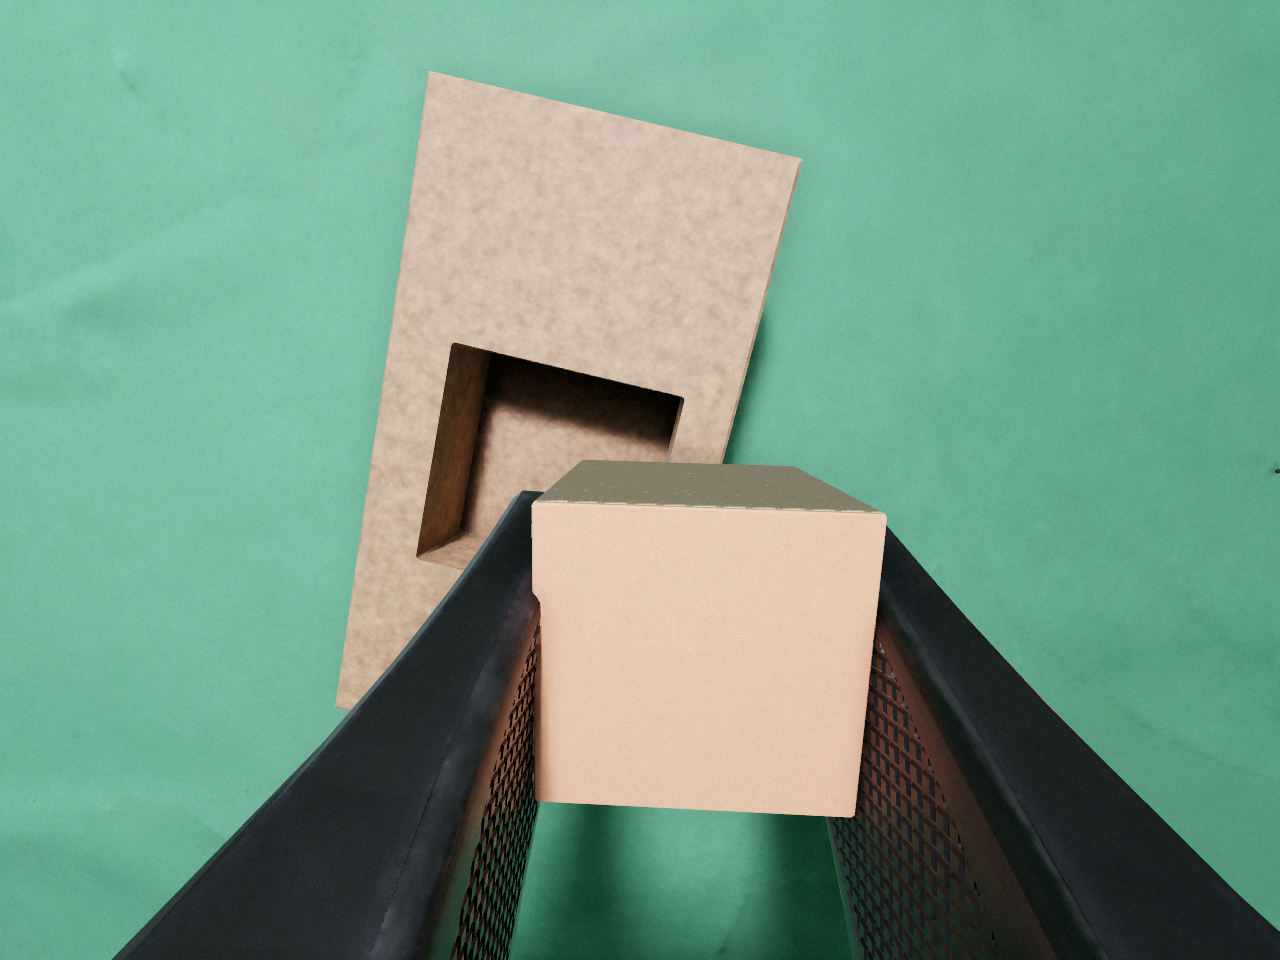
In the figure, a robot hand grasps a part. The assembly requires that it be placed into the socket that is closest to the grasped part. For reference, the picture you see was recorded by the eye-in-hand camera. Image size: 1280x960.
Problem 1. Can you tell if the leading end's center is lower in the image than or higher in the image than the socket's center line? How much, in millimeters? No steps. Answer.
lower, 11 mm
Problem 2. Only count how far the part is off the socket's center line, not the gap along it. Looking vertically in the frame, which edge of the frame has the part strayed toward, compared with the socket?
The bottom edge
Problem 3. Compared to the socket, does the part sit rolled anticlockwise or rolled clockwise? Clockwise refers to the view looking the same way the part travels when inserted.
anticlockwise
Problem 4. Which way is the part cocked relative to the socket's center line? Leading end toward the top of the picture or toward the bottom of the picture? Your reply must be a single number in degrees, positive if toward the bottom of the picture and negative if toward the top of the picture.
0
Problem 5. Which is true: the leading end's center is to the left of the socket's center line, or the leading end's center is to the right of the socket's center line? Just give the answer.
right
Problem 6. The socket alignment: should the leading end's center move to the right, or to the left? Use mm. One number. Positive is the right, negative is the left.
-21
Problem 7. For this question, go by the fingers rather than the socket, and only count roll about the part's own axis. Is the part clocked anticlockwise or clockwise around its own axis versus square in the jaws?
anticlockwise
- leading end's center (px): (683, 562)
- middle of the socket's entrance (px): (545, 481)
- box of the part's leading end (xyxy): [579, 459, 797, 660]
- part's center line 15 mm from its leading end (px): (690, 603)
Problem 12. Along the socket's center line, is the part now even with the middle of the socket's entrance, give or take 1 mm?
no
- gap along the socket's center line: 4 mm
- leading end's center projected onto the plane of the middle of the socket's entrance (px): (682, 554)
